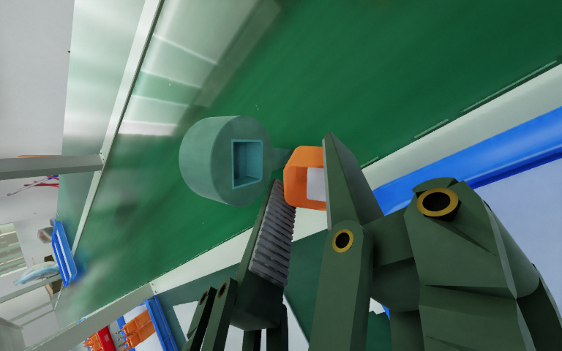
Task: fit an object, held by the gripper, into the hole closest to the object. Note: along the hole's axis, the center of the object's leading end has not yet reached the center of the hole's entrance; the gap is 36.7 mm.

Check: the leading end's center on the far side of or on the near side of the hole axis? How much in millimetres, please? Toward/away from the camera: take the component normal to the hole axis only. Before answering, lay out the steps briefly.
Leading end at [289, 173], hole at [248, 162]
Gap along the axis ≈ 36.7 mm
Pushed straight in, it lands at [250, 167]
Its miss has a component of 2.7 px to the far side
Scale that way ≈ 0.81 px/mm
Offset = 2.7 / 0.81 = 3.3 mm
=> far side, 3.3 mm

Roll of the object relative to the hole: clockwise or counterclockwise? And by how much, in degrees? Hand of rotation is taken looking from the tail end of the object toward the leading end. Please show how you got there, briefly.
Across its leading end, its midline runs from [289, 156] to [290, 189]
Matched to the hole, that would run from [290, 154] to [288, 191]
So it's rolled about 19° counterclockwise
=> counterclockwise, 19 deg

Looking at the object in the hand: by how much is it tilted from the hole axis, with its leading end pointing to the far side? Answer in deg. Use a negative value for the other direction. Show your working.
Leading end at [289, 173]
20 mm back along its center line: [317, 176]
If it were straight, that would be at [315, 177]
The difference has a component of 2.6 px to the far side
At about 0.49 px/mm, that's 2.6 / 0.49 = 5.3 mm
Its tail end leans asin(5.3 / 20) = 15° that way, so its leading end points to the near side
=> -15

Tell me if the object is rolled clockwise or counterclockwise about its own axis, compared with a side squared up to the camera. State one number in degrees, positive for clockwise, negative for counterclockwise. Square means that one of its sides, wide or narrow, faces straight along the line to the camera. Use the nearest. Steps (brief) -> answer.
Across its leading end, its midline runs from [289, 156] to [290, 189]
Square to the camera, that would run from [291, 154] to [287, 192]
So it's rolled about 30° counterclockwise
=> -30
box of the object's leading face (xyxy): [282, 147, 294, 202]
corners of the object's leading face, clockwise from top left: [294, 147], [294, 178], [284, 202], [282, 166]
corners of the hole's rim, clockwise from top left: [233, 141], [261, 141], [261, 179], [233, 187]
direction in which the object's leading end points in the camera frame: [-0.96, -0.10, 0.27]
